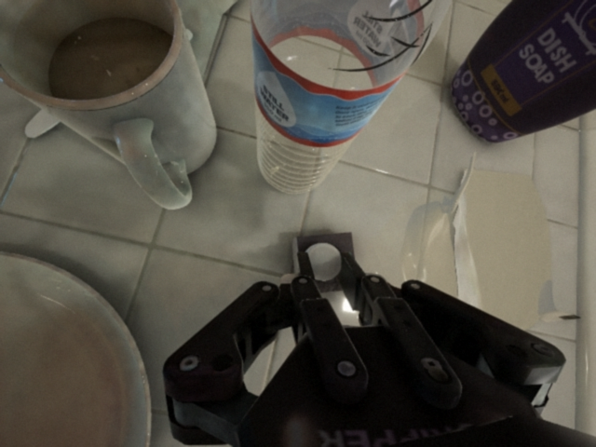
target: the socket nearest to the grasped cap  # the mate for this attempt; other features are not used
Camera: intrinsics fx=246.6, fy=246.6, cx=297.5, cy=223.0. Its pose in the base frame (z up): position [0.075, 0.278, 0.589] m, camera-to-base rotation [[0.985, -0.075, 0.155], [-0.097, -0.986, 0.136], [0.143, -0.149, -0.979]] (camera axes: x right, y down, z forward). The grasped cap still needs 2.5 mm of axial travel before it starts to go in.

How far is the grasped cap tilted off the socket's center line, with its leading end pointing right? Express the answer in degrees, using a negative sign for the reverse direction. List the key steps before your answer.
Leading end at [320, 261]
10 mm back along its center line: [323, 261]
If it were straight, that would be at [323, 261]
The difference has a component of 0.5 px left
At about 1.44 px/mm, that's 0.5 / 1.44 = 0.3 mm
Its tail end leans asin(0.3 / 10) = 2° that way, so its leading end points right
Answer: 2
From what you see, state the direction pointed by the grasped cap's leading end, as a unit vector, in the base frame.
[0.03, 0.00, -1.00]
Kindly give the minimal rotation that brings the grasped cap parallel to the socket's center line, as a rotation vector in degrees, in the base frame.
[0, 2, 0]
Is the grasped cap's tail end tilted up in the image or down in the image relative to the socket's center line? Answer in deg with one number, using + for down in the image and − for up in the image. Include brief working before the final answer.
Leading end at [320, 261]
10 mm back along its center line: [323, 261]
If it were straight, that would be at [323, 261]
The difference has a component of 0.1 px down in the image
At about 1.5 px/mm, that's 0.1 / 1.5 = 0.1 mm
Its tail end leans asin(0.1 / 10) = 1° that way, so its leading end points up in the image
Answer: 1
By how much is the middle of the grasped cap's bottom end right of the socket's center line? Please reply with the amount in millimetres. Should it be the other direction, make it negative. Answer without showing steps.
-5.0
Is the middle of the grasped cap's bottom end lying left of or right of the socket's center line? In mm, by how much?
5.0 mm left
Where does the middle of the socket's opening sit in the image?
[326, 261]
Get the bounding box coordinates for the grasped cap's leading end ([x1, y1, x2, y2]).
[302, 243, 338, 280]
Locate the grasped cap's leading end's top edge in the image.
[320, 243]
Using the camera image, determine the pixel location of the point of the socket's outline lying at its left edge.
[308, 261]
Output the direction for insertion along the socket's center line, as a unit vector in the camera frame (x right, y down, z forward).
[-0.14, 0.15, 0.98]
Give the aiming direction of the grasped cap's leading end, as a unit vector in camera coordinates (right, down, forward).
[-0.11, 0.14, 0.98]
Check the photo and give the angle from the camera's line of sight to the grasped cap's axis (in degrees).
11
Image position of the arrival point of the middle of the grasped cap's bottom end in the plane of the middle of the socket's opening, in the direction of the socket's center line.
[319, 261]
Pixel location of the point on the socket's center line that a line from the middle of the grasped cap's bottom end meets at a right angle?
[327, 261]
